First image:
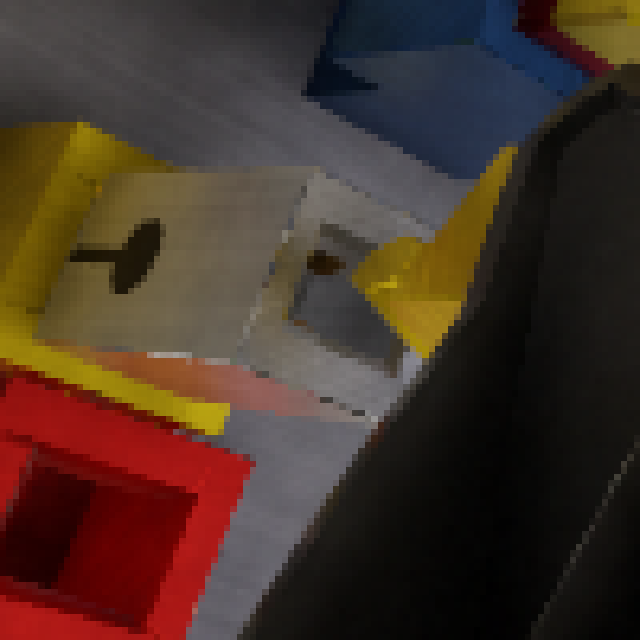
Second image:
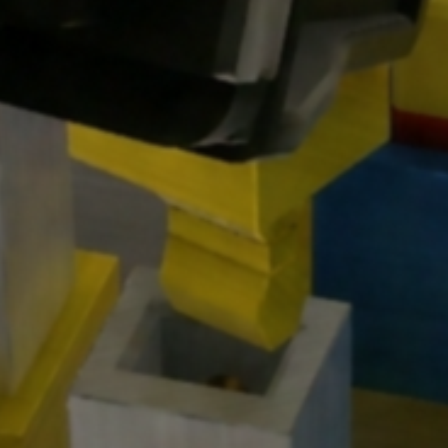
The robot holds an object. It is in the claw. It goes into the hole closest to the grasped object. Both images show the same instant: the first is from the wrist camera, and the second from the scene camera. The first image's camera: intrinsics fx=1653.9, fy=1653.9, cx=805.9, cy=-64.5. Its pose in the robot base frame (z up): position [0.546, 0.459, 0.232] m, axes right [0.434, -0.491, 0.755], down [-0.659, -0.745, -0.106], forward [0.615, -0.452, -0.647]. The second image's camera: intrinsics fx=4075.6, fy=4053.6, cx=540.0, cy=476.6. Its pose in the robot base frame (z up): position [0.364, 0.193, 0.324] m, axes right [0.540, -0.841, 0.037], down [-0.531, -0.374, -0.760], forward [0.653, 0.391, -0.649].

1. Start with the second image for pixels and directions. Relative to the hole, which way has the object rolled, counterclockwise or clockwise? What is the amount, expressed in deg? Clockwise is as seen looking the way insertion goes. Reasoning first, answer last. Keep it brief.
Across its leading end, its midline runs from x=186, y=300 to x=285, y=343
Matched to the hole, that would run from x=175, y=312 to x=296, y=331
So it's rolled about 21° clockwise
Answer: clockwise, 21 degrees
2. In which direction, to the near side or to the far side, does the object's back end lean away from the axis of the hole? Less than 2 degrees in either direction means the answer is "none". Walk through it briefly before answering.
If it were straight, the object would be seen about 52° from end-on
It's seen about 55° from end-on
Its back end leans 55 - 52 = 3° to the far side, so its leading end points to the near side
Answer: far side
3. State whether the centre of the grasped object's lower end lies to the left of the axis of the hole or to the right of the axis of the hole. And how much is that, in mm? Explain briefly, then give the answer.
Leading end at x=235, y=321, hole at x=211, y=347
Gap along the axis ≈ 3.1 mm
Pushed straight in, it lands at x=235, y=347
Its miss has a component of 24.7 px right
Scale that way ≈ 10.53 px/mm
Offset = 24.7 / 10.53 = 2.3 mm
Answer: right, 2.3 mm
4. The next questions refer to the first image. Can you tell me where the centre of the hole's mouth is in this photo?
x=359, y=300
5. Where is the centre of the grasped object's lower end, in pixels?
x=395, y=303
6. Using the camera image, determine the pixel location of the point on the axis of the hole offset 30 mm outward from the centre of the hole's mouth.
x=546, y=311
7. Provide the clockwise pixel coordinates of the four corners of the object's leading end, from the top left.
x=375, y=244, x=444, y=321, x=414, y=361, x=344, y=283
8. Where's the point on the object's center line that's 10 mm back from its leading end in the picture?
x=453, y=300
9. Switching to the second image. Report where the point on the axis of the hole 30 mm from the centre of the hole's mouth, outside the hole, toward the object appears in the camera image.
x=205, y=89
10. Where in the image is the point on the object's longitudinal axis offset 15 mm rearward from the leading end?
x=231, y=189
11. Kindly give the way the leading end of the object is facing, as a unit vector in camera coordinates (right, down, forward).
[-0.02, 0.80, 0.60]
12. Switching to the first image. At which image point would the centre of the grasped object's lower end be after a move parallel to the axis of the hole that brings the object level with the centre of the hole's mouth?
x=377, y=302
